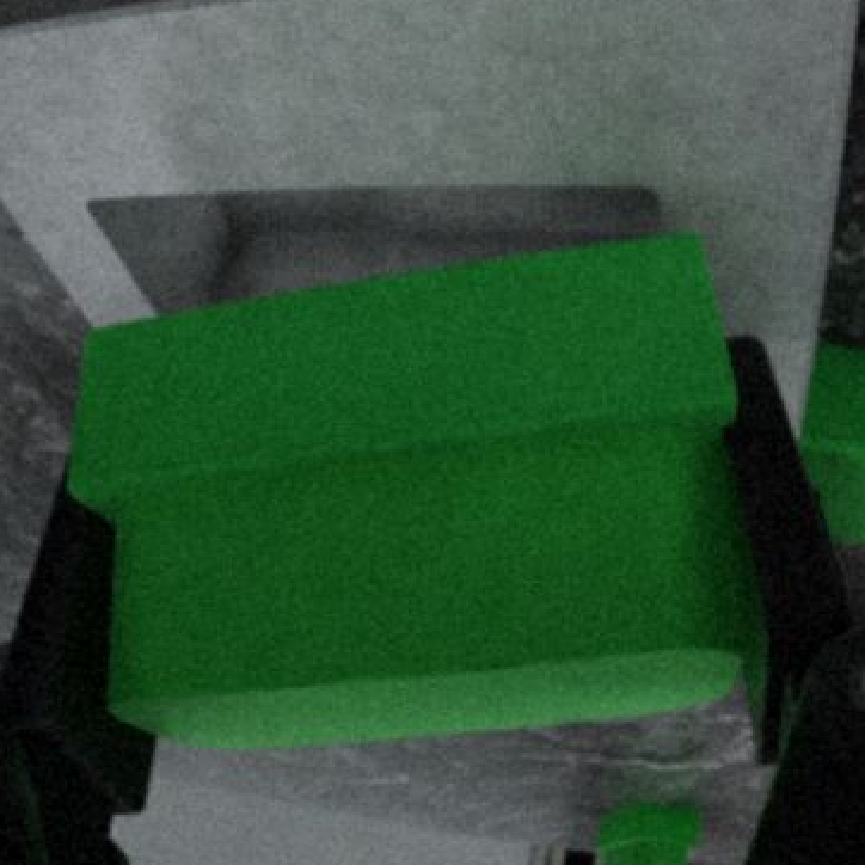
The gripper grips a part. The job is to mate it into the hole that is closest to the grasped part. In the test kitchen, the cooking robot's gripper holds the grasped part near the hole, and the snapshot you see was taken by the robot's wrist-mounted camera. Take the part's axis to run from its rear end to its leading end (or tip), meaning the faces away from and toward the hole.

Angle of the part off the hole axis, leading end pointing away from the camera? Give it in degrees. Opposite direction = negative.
-1
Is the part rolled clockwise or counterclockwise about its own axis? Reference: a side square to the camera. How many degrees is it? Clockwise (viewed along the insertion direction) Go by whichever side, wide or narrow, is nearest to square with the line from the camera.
11 deg counterclockwise
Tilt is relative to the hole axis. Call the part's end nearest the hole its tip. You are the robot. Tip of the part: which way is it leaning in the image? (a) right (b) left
b
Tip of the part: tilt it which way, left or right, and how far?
14° to the right
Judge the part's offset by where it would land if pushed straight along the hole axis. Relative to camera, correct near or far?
Far
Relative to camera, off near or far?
Near
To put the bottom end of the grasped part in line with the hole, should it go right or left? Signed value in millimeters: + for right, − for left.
-5
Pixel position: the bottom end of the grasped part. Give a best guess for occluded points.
[408, 356]
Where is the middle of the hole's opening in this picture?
[380, 285]
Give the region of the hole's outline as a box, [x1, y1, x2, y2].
[81, 187, 666, 376]
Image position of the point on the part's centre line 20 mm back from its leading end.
[417, 527]
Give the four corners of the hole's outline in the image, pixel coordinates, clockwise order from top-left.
[81, 200], [658, 187], [666, 376], [187, 360]
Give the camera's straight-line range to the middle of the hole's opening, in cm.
12.4 cm
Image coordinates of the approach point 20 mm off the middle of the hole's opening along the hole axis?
[341, 433]
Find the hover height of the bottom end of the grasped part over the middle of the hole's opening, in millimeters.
10
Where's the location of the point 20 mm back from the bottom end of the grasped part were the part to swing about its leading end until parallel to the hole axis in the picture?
[371, 521]
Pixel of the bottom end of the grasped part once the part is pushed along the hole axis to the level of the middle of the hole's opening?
[425, 282]
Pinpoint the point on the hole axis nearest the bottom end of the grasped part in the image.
[361, 357]
